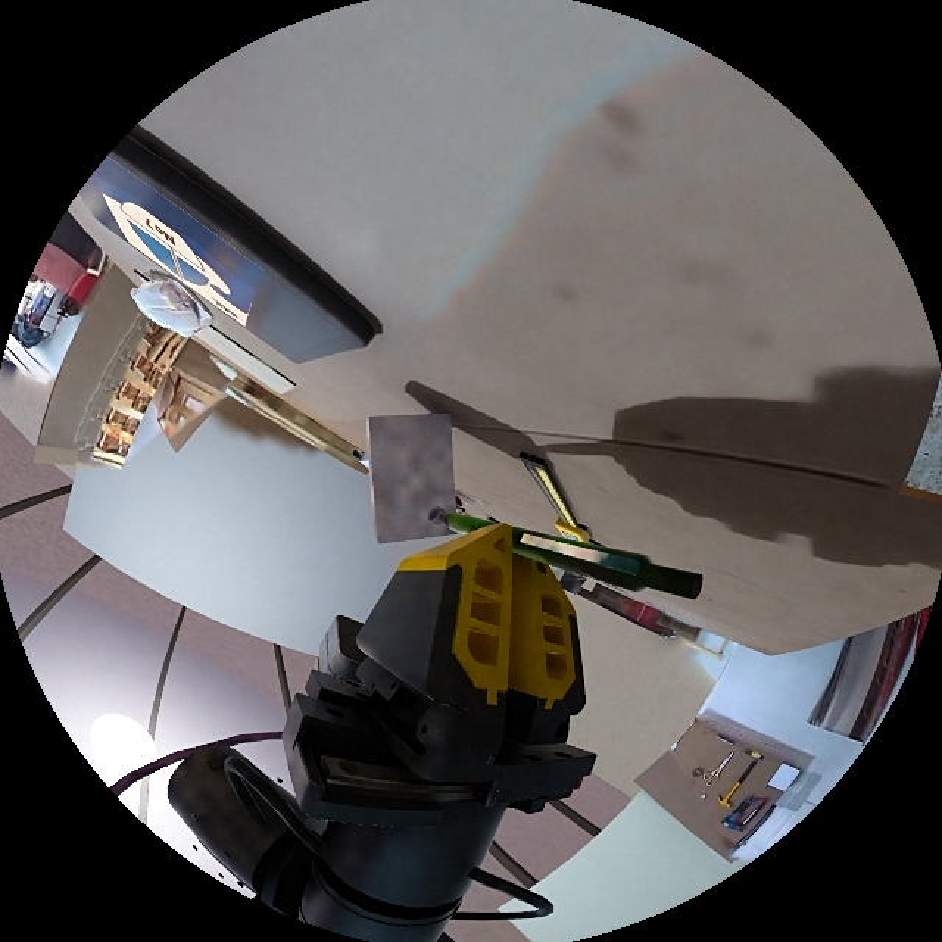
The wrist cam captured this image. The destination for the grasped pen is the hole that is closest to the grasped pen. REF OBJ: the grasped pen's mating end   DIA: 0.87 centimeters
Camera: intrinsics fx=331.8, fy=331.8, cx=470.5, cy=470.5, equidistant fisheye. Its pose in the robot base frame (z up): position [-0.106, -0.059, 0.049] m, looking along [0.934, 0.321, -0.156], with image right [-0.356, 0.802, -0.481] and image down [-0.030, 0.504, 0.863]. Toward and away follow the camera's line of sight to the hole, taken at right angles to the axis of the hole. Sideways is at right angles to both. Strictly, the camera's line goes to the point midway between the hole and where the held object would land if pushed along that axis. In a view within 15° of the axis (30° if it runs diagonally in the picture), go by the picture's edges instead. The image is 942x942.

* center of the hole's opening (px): (437, 515)
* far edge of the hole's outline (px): (445, 520)
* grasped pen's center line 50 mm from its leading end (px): (482, 529)
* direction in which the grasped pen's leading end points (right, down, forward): [-0.45, 0.01, 0.89]
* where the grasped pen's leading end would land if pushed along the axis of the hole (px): (437, 515)
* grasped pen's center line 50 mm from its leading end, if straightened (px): (471, 535)
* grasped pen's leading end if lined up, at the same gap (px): (439, 517)
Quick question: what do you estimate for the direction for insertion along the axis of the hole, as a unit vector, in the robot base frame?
[1.00, 0.00, 0.00]
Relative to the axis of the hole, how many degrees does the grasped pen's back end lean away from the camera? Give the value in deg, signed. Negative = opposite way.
4
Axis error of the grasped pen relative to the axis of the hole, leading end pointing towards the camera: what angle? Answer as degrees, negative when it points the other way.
4
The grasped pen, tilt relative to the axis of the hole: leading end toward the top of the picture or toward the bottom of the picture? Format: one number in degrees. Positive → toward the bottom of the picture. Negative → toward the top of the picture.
5
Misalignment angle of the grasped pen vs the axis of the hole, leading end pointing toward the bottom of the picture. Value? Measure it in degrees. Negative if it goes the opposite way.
5
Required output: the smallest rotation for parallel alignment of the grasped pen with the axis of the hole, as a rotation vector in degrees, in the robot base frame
[0, 5, 4]
